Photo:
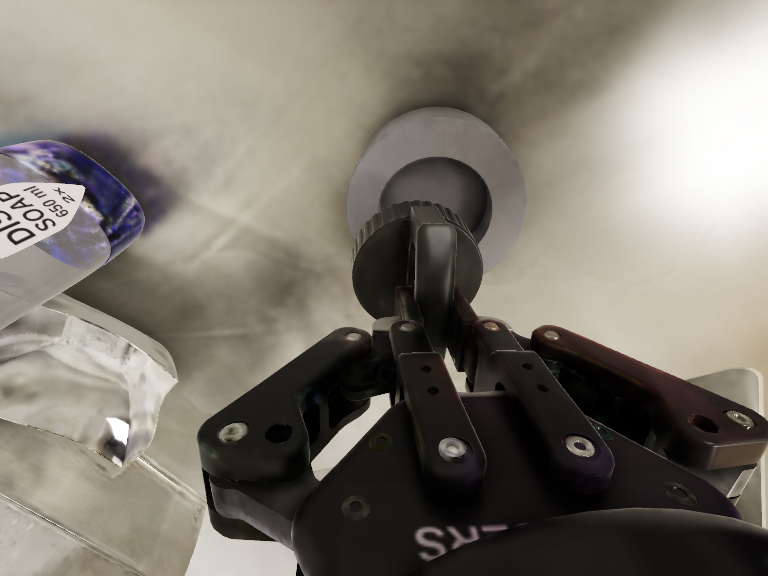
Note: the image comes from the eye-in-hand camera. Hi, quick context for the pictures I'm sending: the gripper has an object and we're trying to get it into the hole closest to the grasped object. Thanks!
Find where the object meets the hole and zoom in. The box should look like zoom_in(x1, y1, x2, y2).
zoom_in(320, 90, 610, 380)
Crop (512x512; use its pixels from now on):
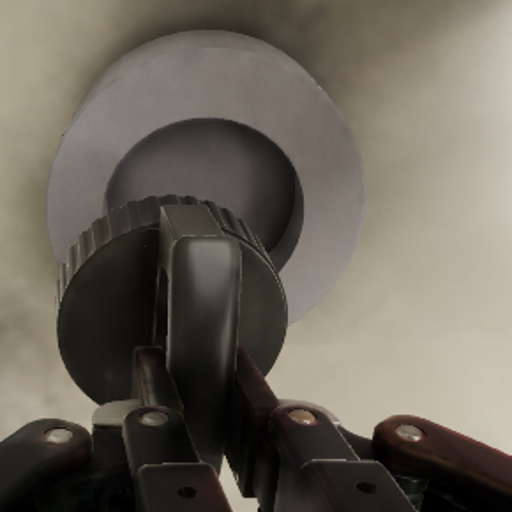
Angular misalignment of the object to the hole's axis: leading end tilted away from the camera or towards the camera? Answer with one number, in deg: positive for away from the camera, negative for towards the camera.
2
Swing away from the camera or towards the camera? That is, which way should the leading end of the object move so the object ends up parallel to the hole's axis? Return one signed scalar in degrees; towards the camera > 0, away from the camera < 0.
2
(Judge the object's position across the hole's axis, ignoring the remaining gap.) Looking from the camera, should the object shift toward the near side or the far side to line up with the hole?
Near side
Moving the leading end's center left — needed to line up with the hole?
no
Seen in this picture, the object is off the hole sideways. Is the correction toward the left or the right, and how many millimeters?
Toward the right, 13.3 mm
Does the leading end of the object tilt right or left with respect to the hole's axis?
left
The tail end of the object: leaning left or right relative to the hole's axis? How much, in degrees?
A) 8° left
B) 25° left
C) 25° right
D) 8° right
D
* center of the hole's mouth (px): [201, 220]
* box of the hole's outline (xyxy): [102, 118, 304, 306]
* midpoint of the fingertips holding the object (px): [185, 380]
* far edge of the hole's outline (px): [202, 307]
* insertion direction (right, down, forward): [0.07, -0.55, 0.83]
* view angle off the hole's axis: 22°
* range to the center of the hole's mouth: 23.9 cm
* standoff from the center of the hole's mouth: 35.3 mm
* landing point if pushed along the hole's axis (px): [164, 252]
